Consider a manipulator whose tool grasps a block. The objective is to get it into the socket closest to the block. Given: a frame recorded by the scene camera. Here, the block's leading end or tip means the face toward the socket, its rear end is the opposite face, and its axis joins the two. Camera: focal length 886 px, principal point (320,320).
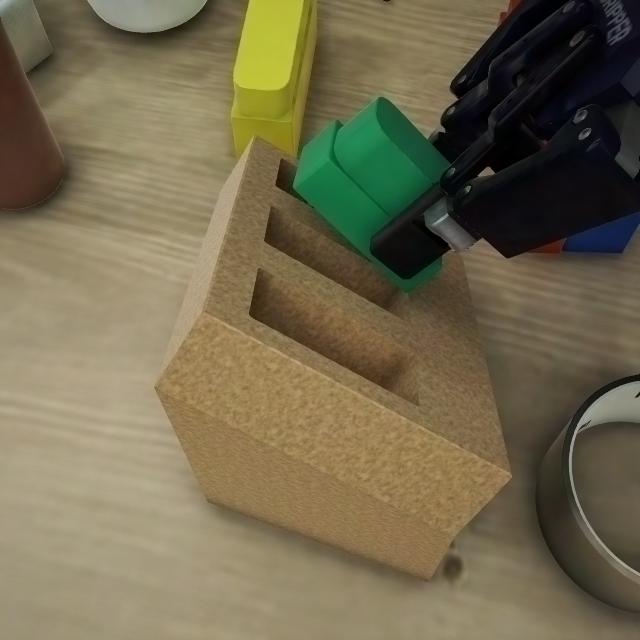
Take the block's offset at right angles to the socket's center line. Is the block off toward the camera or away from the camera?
away from the camera

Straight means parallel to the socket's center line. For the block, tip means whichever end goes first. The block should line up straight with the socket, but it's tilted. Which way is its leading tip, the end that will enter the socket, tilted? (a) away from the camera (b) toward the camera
a

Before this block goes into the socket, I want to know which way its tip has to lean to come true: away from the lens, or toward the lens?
Toward the lens

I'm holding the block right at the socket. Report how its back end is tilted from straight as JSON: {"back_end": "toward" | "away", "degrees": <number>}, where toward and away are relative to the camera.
{"back_end": "toward", "degrees": 5}

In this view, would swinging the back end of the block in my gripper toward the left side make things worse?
No

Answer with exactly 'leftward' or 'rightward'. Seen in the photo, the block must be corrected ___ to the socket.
rightward

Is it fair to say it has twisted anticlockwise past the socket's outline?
Yes

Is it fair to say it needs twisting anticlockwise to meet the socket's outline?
No

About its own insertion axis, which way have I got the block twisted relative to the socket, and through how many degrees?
Counterclockwise, through 2 degrees.
